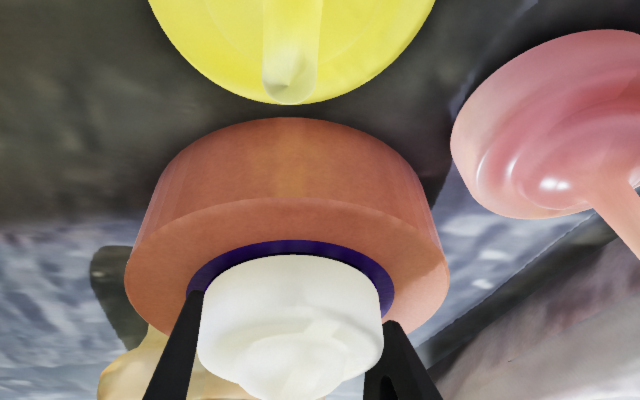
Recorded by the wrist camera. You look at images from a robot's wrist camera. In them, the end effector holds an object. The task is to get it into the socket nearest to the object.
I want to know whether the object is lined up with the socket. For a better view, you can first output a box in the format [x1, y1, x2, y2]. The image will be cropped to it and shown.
[170, 90, 480, 400]
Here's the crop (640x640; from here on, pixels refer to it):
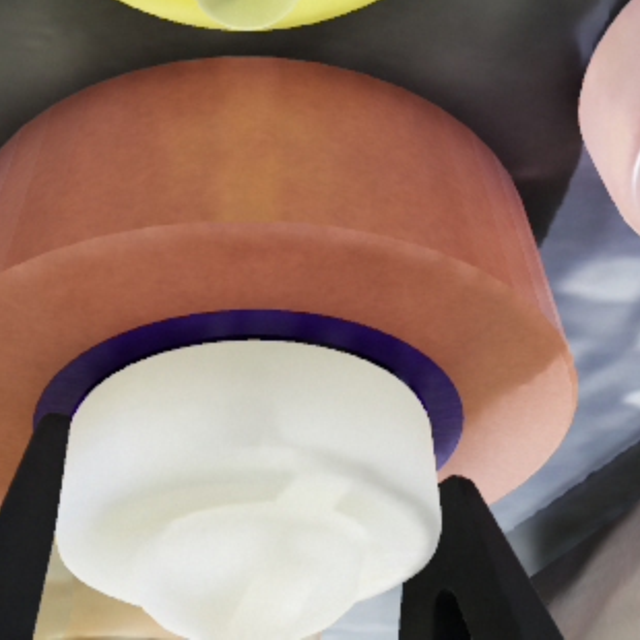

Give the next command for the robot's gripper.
Shift the object 2.6 mm farther from the camera. Then slide it straight in.
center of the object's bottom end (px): [250, 442]
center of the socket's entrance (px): [251, 445]
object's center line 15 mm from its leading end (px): [250, 542]
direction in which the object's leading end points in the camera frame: [-0.04, -0.73, 0.68]
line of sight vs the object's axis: 62°
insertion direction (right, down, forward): [-0.04, -0.73, 0.68]
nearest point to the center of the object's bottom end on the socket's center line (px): [250, 450]
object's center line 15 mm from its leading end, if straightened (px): [249, 542]
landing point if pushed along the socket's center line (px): [251, 436]
